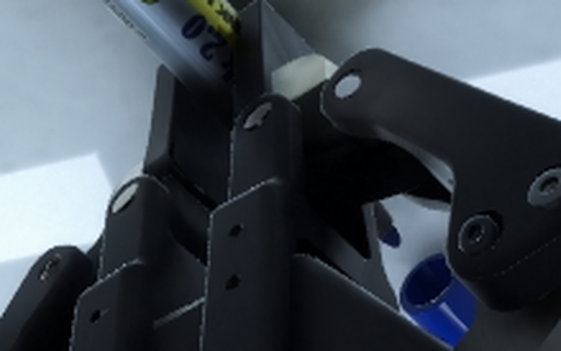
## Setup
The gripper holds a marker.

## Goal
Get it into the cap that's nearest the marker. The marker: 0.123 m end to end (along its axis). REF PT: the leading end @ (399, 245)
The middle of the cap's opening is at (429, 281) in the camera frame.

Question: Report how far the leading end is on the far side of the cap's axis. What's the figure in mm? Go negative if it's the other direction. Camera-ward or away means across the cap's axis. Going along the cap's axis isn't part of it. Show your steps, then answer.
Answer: Leading end at (399, 245), cap at (429, 281)
Gap along the axis ≈ 11.0 mm
Pushed straight in, it lands at (426, 276)
Its miss has a component of 5.9 px away from the camera
Scale that way ≈ 2.49 px/mm
Offset = 5.9 / 2.49 = 2.4 mm
Final answer: 2.4

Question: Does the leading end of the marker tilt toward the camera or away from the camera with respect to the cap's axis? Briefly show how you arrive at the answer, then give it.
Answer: If it were straight, the marker would be seen about 58° from end-on
It's seen about 54° from end-on
Its tail end leans 58 - 54 = 4° toward the camera, so its leading end points away from the camera
Final answer: away

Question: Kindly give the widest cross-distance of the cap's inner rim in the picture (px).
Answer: 58 px

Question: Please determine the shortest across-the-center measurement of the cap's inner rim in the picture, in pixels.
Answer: 34 px

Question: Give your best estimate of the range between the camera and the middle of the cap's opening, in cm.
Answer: 23.9 cm
